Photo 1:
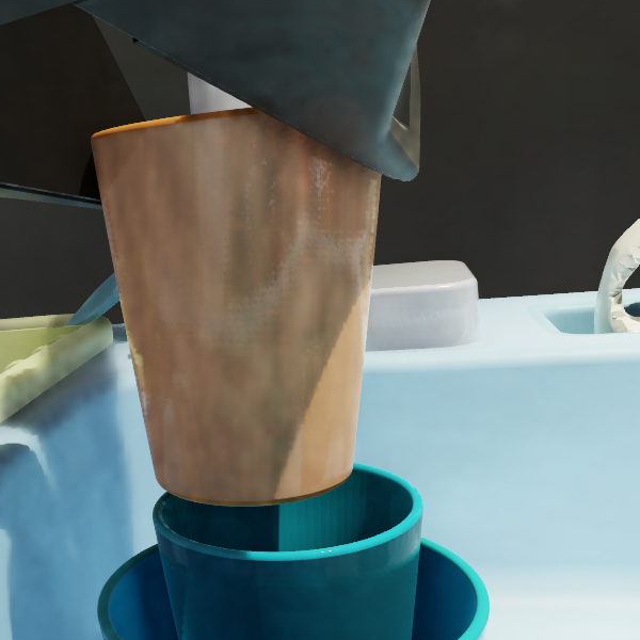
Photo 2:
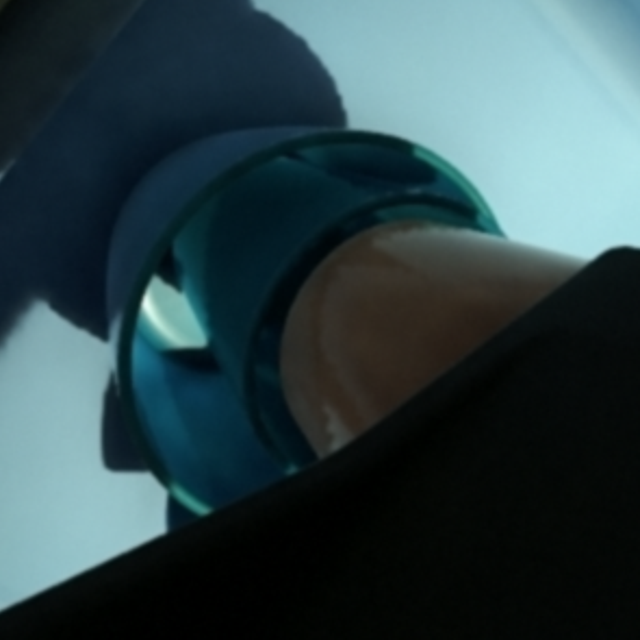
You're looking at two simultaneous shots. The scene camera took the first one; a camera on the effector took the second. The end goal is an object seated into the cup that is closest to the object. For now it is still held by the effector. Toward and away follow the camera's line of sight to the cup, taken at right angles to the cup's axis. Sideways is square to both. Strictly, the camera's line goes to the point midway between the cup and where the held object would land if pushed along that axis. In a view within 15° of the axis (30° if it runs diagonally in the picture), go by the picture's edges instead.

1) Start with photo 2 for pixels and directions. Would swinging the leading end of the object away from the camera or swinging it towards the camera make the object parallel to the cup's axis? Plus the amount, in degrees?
away, 0.9°

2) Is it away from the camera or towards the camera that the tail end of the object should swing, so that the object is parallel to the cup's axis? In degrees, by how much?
towards, 0.9°

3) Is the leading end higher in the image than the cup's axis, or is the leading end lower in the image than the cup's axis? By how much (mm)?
higher, 0.8 mm

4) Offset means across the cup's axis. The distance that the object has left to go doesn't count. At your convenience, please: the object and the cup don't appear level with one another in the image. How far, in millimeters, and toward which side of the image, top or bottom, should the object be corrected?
Toward the bottom, 0.8 mm

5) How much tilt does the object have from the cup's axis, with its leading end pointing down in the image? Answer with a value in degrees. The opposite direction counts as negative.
+1.4

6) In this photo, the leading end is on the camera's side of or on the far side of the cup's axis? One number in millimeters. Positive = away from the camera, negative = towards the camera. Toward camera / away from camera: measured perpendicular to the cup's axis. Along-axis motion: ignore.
-4.7

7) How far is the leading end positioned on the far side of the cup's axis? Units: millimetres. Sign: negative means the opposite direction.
-4.7
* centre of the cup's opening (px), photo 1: (283, 500)
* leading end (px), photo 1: (252, 475)
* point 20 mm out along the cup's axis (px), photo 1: (275, 375)
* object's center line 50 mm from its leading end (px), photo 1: (235, 140)
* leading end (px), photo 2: (393, 339)
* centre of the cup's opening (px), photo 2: (399, 352)
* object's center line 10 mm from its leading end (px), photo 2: (436, 369)
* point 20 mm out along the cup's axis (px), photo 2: (484, 419)
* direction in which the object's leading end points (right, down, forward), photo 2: [-0.50, -0.26, 0.83]
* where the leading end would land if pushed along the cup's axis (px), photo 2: (379, 328)
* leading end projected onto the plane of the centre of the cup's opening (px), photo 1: (253, 498)

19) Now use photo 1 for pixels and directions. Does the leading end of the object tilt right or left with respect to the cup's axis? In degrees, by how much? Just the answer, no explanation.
left, 1.1°

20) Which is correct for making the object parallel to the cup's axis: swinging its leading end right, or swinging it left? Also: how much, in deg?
right, 1.1°
